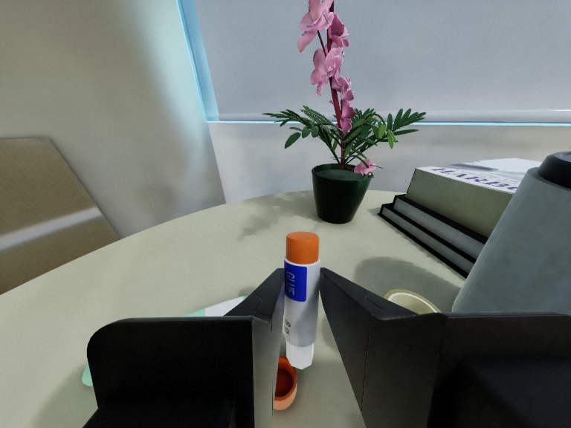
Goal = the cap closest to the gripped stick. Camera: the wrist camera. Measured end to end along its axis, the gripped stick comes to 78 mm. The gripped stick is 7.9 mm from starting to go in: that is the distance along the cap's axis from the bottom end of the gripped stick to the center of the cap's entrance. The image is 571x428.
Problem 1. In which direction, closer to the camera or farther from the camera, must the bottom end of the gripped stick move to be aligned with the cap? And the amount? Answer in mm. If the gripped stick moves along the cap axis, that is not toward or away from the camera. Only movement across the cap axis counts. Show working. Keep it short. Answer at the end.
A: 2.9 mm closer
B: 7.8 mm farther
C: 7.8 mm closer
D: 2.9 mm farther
Leading end at (299, 355), cap at (279, 376)
Gap along the axis ≈ 7.9 mm
Pushed straight in, it lands at (299, 361)
Its miss has a component of 15.7 px farther from the camera
Scale that way ≈ 2.01 px/mm
Offset = 15.7 / 2.01 = 7.8 mm
Answer: C
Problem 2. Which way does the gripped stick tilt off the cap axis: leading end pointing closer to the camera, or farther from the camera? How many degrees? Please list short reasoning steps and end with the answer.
Leading end at (299, 355)
50 mm back along its center line: (301, 281)
If it were straight, that would be at (303, 309)
The difference has a component of 31.3 px farther from the camera
At about 1.7 px/mm, that's 31.3 / 1.7 = 18.4 mm
Its tail end leans asin(18.4 / 50) = 22° that way, so its leading end points closer to the camera
Answer: closer, 22°
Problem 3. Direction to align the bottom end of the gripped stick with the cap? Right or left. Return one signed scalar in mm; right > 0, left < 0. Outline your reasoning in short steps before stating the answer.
Leading end at (299, 355), cap at (279, 376)
Gap along the axis ≈ 7.9 mm
Pushed straight in, it lands at (299, 361)
Its miss has a component of 19.8 px right
Scale that way ≈ 1.58 px/mm
Offset = 19.8 / 1.58 = 12.5 mm
Answer: -12.5
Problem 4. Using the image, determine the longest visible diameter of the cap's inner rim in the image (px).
39 px
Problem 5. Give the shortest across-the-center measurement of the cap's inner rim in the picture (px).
30 px
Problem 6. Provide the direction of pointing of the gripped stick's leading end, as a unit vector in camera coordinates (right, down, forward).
[-0.01, 0.99, 0.16]
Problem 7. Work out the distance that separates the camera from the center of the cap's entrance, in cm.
14.6 cm
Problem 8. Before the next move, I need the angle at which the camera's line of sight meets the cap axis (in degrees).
17°
